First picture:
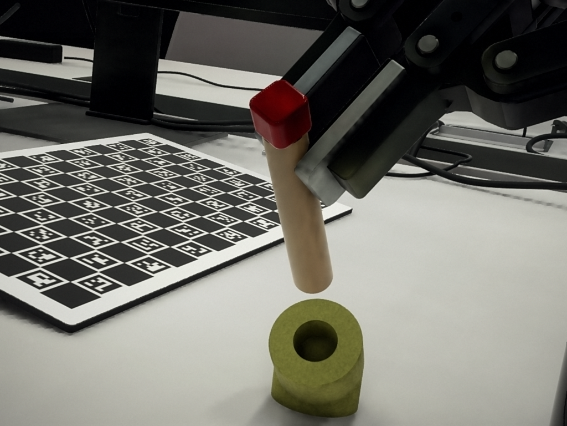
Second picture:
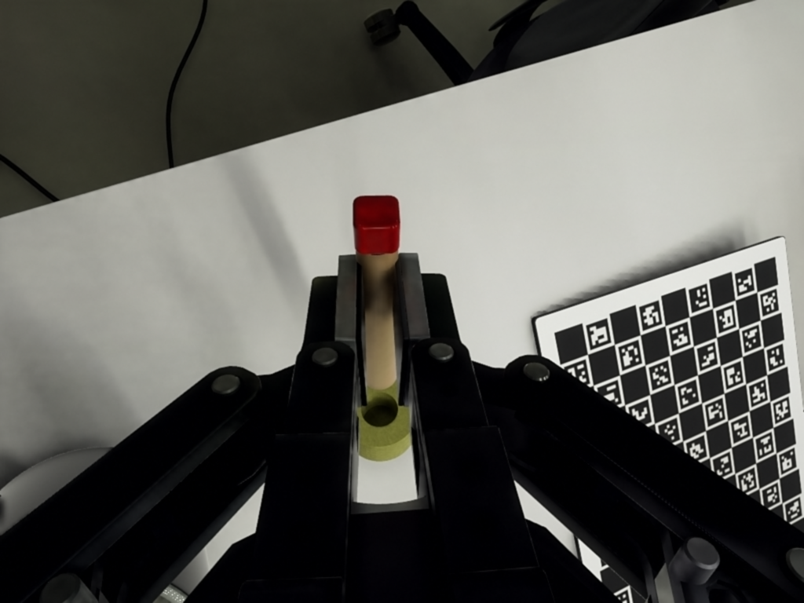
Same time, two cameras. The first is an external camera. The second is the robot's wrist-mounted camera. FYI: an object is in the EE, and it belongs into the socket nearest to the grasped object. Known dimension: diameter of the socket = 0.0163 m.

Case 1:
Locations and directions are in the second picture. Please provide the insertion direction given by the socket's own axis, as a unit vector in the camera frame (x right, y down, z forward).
[-0.01, 0.57, 0.82]
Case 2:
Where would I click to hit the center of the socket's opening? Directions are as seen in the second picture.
[379, 409]
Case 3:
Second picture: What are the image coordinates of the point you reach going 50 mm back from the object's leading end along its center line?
[377, 294]
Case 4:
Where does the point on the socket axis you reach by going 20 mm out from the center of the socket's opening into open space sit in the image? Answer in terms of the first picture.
[310, 317]
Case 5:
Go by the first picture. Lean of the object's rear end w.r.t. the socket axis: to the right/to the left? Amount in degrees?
Left, 0.7°
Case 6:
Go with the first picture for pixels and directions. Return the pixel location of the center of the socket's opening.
[315, 340]
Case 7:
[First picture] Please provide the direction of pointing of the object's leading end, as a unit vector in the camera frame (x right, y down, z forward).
[0.13, 0.54, 0.83]
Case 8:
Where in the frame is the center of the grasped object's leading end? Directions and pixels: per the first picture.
[312, 275]
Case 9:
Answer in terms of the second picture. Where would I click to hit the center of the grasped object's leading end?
[379, 373]
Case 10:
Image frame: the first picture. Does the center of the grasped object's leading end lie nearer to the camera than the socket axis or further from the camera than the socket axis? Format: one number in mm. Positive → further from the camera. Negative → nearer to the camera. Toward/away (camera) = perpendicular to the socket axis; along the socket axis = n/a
3.0
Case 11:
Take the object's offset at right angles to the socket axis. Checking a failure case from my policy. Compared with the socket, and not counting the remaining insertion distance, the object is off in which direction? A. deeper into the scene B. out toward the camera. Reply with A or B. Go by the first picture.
A
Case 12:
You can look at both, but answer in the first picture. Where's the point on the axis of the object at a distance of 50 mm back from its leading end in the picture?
[295, 186]
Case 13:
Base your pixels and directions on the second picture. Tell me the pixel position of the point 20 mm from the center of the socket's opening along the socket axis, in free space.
[378, 389]
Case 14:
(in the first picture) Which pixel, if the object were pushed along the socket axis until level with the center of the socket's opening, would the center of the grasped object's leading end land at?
[322, 331]
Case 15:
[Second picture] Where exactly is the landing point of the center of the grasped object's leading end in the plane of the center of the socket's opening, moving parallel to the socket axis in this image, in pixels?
[381, 418]
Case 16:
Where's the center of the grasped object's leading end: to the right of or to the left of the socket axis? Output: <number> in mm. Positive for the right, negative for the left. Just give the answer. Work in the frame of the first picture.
3.2
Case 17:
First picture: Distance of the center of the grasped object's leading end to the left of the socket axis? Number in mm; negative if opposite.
-3.2
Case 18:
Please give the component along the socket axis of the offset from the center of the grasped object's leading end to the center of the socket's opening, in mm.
43.2 mm
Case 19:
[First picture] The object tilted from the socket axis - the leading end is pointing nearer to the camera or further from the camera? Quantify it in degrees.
Nearer, 0.4°
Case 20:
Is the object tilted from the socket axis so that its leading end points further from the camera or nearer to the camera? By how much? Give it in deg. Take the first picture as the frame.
Nearer, 0.4°
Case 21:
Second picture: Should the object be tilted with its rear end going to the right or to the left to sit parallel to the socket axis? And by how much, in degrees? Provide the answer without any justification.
Left, 0.8°
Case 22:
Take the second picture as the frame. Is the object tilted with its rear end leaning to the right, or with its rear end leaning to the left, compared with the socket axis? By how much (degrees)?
Right, 0.8°
